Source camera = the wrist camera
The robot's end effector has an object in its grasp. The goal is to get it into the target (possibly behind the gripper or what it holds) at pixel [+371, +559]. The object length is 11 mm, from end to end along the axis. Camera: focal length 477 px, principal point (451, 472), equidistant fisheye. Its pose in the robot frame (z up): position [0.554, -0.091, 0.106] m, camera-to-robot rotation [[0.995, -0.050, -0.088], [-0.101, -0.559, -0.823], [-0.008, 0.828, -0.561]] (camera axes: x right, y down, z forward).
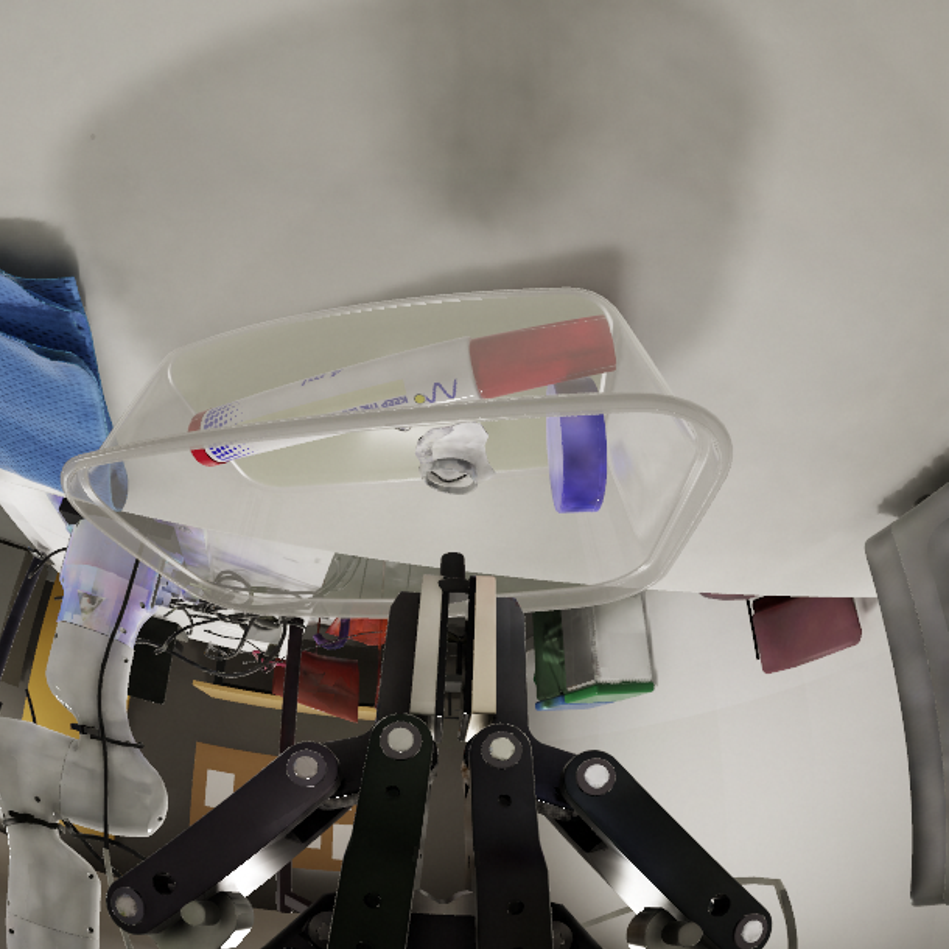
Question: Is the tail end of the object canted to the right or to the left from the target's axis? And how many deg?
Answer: 1 degree right
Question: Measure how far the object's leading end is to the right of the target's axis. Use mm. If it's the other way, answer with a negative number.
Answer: 21.1
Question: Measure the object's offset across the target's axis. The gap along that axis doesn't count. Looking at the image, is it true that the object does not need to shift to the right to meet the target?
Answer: Yes
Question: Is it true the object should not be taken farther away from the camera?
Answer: No
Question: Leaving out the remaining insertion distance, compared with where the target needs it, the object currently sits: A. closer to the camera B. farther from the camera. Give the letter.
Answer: A
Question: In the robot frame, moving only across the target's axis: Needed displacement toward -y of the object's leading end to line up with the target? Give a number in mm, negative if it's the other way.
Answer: 6.8
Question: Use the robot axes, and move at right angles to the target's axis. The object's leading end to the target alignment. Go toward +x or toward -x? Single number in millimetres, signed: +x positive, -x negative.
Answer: -22.9
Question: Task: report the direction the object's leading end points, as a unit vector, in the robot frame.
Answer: [-0.01, 0.01, -1.00]
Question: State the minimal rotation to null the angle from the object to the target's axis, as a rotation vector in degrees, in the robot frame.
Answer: [0, -1, 0]
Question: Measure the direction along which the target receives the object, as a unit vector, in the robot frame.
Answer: [0.00, 0.00, -1.00]
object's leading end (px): (452, 555)
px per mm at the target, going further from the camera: 1.5
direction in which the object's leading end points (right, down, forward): [0.00, -0.83, 0.56]
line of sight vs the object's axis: 66 degrees
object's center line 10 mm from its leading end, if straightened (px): (452, 593)
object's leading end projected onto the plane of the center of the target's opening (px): (452, 546)
